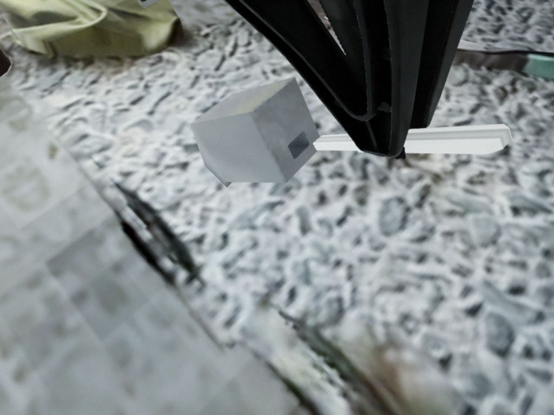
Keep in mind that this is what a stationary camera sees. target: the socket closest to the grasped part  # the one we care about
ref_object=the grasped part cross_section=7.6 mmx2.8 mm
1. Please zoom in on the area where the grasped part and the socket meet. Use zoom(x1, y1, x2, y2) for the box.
zoom(240, 80, 400, 240)
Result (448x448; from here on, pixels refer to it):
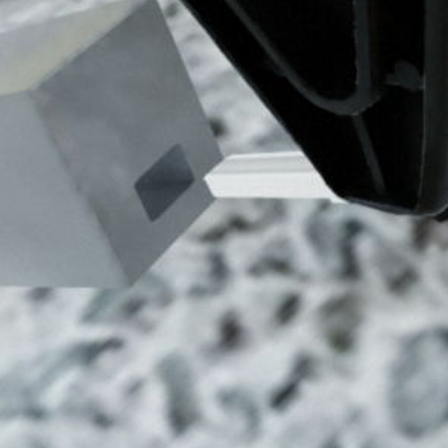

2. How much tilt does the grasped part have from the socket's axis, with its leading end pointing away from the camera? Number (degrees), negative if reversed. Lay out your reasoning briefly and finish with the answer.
Leading end at [220, 175]
10 mm back along its center line: [268, 174]
If it were straight, that would be at [282, 170]
The difference has a component of 11.9 px closer to the camera
At about 4.9 px/mm, that's 11.9 / 4.9 = 2.4 mm
Its rear end leans asin(2.4 / 10) = 14° that way, so its leading end points farther from the camera
Final answer: 14

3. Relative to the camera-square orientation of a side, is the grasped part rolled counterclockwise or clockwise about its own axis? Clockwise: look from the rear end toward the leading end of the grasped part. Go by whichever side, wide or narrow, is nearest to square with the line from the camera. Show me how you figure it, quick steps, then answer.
Across its leading end, its midline runs from [215, 166] to [224, 184]
Square to the camera, that would run from [220, 165] to [220, 186]
So it's rolled about 34° counterclockwise
Final answer: counterclockwise

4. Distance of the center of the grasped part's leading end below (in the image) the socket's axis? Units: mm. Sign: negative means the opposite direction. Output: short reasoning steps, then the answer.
Leading end at [220, 175], socket at [165, 182]
Gap along the axis ≈ 12.4 mm
Pushed straight in, it lands at [151, 181]
Its miss has a component of 1.8 px up in the image
Scale that way ≈ 7.17 px/mm
Offset = 1.8 / 7.17 = 0.3 mm
Final answer: -0.3
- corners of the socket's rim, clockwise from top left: [132, 184], [178, 141], [195, 180], [151, 224]
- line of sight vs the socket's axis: 47°
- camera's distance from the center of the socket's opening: 14.5 cm
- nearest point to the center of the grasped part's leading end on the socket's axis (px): [233, 176]
